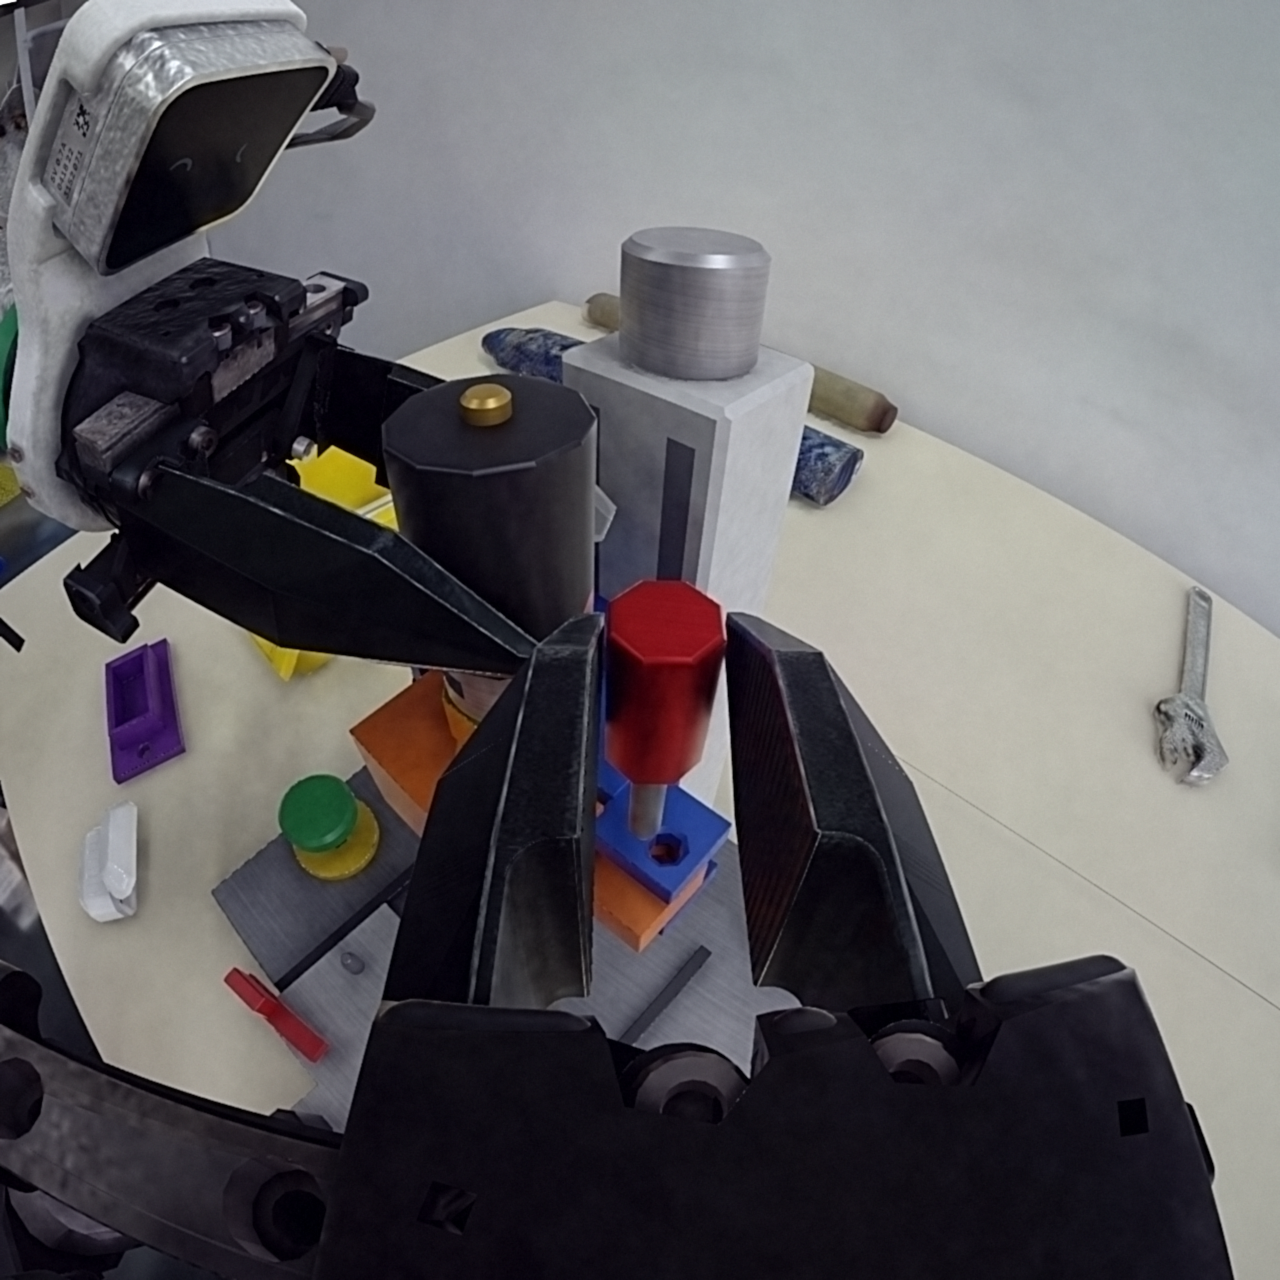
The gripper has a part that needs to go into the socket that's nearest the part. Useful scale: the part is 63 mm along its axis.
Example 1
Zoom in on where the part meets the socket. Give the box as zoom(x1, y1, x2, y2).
zoom(560, 730, 760, 930)
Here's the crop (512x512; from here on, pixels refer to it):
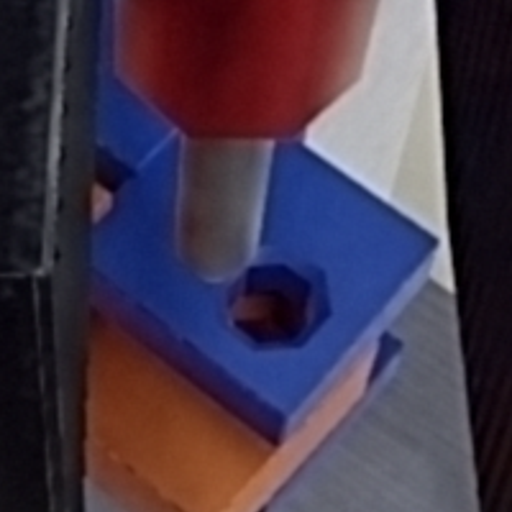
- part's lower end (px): (212, 268)
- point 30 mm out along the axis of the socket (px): (303, 116)
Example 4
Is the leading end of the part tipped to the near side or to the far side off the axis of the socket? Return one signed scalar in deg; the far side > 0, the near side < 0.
1
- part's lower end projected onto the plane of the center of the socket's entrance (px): (207, 319)
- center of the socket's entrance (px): (271, 297)
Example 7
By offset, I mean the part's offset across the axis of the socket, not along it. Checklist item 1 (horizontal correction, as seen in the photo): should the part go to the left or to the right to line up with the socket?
Right
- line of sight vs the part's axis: 25 deg
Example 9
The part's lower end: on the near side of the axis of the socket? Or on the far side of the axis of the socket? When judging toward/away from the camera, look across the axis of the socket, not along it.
near side
